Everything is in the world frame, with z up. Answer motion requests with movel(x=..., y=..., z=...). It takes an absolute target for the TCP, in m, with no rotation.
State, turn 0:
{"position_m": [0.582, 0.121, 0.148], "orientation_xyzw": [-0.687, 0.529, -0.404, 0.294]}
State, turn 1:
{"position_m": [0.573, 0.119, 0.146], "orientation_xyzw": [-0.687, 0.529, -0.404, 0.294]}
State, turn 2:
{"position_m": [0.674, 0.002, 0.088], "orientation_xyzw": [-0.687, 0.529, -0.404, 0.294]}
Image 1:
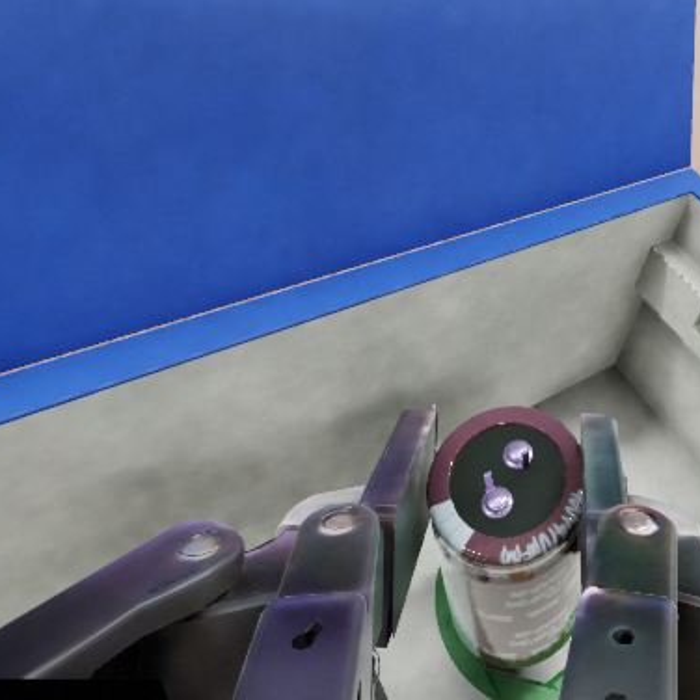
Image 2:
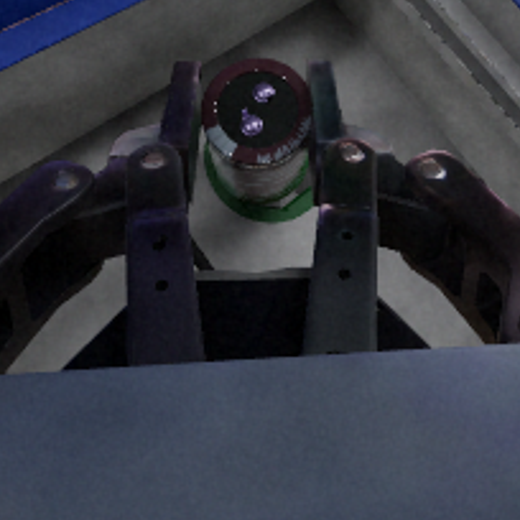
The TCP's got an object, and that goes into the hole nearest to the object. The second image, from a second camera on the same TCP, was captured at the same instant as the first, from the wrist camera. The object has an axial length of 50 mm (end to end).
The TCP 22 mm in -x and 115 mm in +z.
movel(x=0.652, y=0.002, z=0.203)
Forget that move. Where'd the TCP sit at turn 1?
[0.573, 0.119, 0.146]
